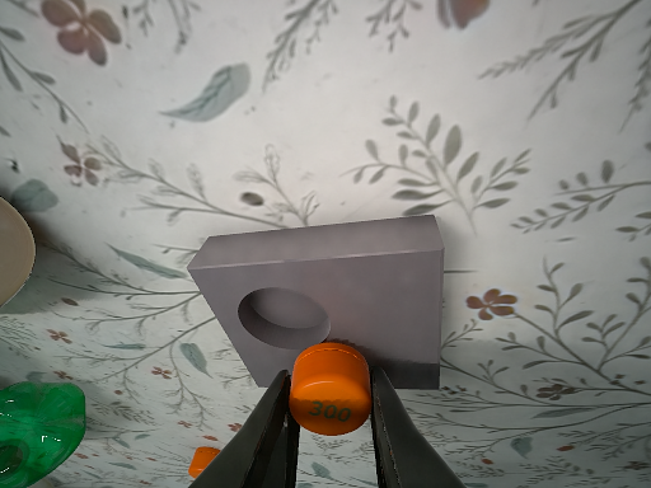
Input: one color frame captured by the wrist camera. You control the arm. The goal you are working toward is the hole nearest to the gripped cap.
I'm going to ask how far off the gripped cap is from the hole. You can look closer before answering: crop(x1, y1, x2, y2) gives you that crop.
crop(170, 188, 470, 488)
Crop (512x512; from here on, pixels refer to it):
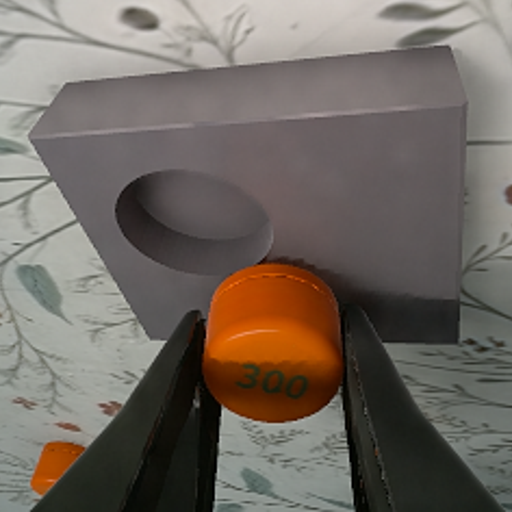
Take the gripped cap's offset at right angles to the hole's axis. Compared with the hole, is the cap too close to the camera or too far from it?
Too far
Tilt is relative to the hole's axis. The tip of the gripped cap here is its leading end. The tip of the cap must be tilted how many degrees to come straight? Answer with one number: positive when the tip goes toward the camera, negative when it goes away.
+14°
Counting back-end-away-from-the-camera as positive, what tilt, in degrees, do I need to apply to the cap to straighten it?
14 degrees
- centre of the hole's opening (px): [193, 227]
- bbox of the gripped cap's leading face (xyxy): [210, 262, 338, 359]
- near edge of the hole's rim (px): [199, 171]
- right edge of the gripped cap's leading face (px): [336, 323]
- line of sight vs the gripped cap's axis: 46°
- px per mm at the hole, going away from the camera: 2.8
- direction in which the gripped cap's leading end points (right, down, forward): [0.03, -0.39, 0.92]
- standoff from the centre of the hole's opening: 6.4 mm
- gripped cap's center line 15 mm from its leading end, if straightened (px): [266, 378]
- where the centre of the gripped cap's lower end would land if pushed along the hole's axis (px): [276, 289]
